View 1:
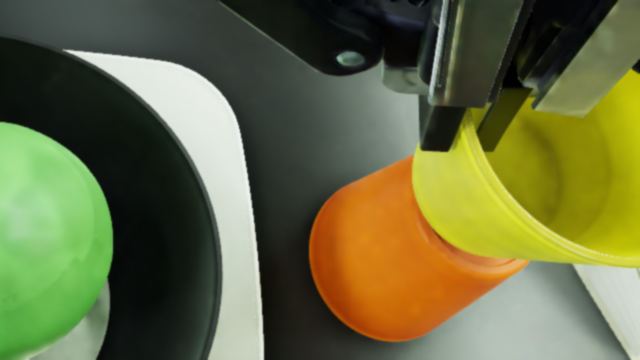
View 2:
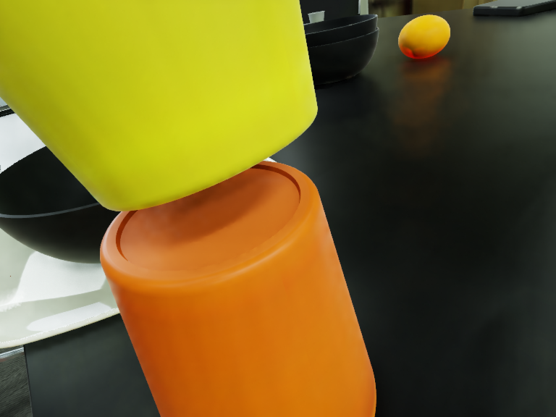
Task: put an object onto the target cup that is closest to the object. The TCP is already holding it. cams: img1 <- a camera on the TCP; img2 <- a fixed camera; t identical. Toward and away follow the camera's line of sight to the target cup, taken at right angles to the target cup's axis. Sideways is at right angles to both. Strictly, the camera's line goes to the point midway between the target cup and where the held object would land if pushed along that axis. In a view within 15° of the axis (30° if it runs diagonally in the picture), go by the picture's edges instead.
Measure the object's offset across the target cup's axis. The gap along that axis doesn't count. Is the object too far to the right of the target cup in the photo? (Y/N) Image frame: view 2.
Y

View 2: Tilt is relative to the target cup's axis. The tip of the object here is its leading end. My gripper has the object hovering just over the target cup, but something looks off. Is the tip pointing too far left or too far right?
Too far right.

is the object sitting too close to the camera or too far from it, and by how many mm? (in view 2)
too far from the camera, 4 mm

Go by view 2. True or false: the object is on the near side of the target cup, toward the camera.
False

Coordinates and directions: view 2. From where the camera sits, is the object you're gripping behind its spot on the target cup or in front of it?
Behind

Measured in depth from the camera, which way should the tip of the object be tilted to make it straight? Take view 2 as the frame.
Away from the camera

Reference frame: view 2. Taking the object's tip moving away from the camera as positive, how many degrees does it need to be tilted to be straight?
9°
